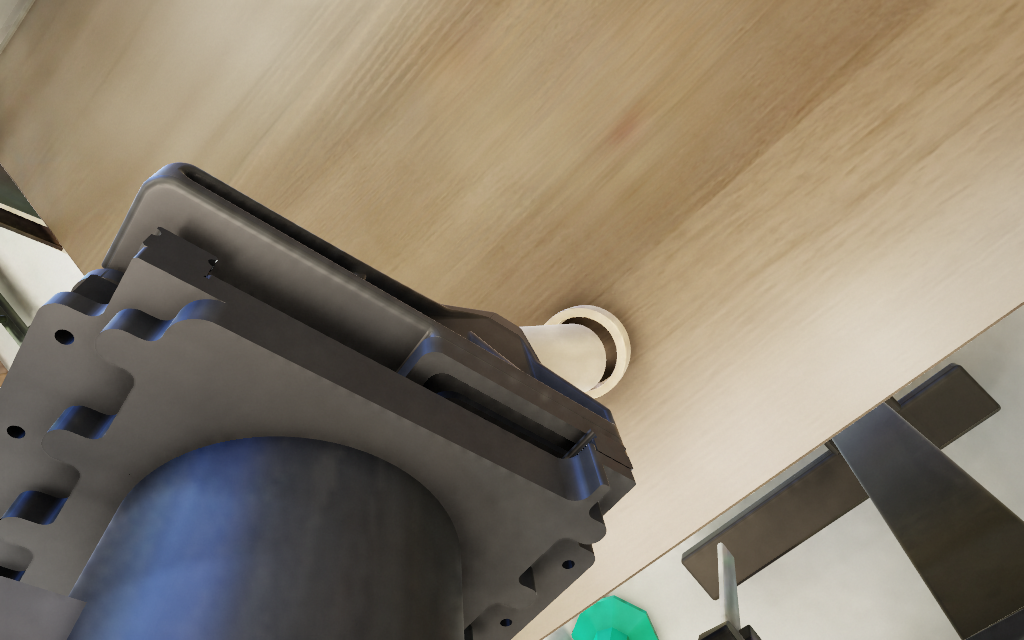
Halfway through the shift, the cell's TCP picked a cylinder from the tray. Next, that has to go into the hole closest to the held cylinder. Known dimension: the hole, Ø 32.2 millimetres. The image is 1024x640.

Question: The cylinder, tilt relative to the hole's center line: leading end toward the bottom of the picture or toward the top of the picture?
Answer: Down

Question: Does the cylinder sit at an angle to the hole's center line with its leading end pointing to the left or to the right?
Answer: Right

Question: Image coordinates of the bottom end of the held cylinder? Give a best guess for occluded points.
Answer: (573, 358)

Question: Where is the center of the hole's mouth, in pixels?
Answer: (579, 354)

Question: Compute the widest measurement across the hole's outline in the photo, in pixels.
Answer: 75 px

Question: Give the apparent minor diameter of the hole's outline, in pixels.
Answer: 72 px

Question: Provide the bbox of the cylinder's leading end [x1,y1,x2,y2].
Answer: [541, 323, 606, 393]

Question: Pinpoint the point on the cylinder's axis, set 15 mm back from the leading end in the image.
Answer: (558, 361)

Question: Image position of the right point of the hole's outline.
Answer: (617, 356)

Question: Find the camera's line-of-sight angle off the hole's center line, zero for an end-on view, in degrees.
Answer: 15°

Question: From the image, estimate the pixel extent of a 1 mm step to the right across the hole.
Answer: 2.3

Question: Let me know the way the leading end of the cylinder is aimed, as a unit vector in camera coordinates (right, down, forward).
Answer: [0.48, -0.02, 0.88]

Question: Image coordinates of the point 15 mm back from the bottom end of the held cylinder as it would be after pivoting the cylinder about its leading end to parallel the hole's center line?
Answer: (565, 364)

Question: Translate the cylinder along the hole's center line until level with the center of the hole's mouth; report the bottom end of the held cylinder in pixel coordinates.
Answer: (579, 354)
